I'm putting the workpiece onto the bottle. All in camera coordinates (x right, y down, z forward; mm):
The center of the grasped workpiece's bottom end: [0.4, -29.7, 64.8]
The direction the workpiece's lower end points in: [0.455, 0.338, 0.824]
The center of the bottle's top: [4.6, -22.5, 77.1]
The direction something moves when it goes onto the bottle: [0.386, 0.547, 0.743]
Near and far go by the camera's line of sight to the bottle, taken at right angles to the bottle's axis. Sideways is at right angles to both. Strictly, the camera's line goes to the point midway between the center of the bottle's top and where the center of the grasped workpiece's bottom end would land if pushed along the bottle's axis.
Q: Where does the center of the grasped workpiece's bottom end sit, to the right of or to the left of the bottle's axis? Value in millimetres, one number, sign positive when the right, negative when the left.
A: 1
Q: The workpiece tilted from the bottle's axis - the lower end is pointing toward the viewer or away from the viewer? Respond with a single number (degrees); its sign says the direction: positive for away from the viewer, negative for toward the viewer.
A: 11.2
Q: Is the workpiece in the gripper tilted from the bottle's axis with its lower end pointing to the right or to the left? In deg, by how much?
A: right, 7.5°
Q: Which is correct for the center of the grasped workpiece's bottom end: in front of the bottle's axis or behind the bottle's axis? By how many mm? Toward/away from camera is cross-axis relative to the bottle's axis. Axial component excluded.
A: in front, 2 mm
